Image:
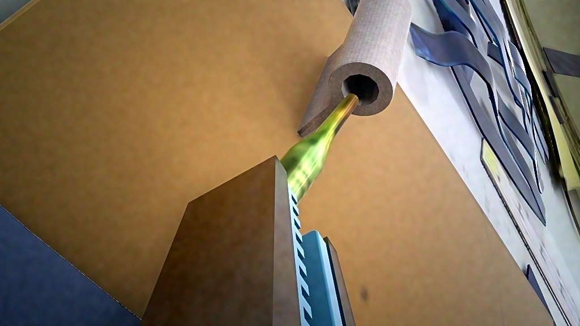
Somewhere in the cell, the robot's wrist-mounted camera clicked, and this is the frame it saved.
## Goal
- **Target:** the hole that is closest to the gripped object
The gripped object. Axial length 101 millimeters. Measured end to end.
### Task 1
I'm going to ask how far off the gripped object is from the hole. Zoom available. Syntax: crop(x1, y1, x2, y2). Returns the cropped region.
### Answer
crop(250, 30, 400, 180)
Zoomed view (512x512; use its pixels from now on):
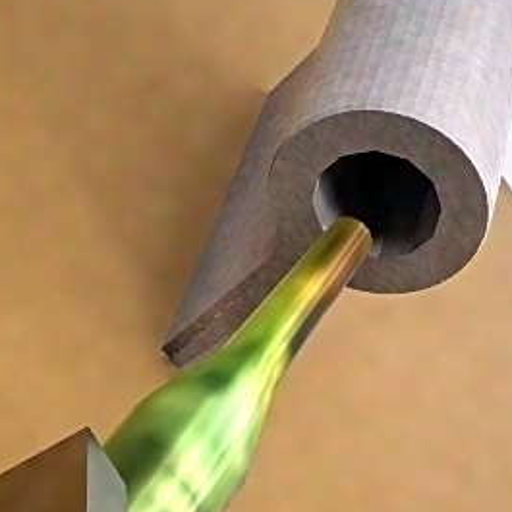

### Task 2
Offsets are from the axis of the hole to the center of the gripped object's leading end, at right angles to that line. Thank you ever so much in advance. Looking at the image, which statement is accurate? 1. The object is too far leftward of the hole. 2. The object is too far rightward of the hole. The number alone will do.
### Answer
1

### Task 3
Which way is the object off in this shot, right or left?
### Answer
It's off to the left.

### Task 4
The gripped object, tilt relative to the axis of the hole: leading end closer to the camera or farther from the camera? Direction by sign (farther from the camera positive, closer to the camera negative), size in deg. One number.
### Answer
2

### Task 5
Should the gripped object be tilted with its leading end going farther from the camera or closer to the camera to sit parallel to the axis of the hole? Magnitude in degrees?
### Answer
2° closer

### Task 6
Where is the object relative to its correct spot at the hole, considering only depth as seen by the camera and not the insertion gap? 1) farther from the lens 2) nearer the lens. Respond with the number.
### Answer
1

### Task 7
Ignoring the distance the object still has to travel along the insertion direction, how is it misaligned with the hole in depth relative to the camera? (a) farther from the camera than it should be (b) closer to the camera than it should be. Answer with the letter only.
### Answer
a

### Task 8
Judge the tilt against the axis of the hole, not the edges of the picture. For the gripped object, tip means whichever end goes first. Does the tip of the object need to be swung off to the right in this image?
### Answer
No.

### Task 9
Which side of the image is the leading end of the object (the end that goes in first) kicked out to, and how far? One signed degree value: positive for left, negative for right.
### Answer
-12°

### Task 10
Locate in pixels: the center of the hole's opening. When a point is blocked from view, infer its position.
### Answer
[376, 205]

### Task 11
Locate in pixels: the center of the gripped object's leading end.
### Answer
[350, 237]

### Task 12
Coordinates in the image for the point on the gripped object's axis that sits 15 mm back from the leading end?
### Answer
[259, 353]

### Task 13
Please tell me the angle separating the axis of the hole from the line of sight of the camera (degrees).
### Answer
37

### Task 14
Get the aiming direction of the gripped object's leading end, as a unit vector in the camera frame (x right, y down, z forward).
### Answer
[0.46, -0.57, 0.68]

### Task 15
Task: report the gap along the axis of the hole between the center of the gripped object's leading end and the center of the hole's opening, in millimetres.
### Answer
2.6

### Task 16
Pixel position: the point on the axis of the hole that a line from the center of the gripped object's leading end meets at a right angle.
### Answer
[369, 227]

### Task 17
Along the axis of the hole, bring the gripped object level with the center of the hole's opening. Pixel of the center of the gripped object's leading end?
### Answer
[357, 215]

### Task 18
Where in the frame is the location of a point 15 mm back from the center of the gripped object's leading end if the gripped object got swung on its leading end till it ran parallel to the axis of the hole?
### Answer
[304, 377]
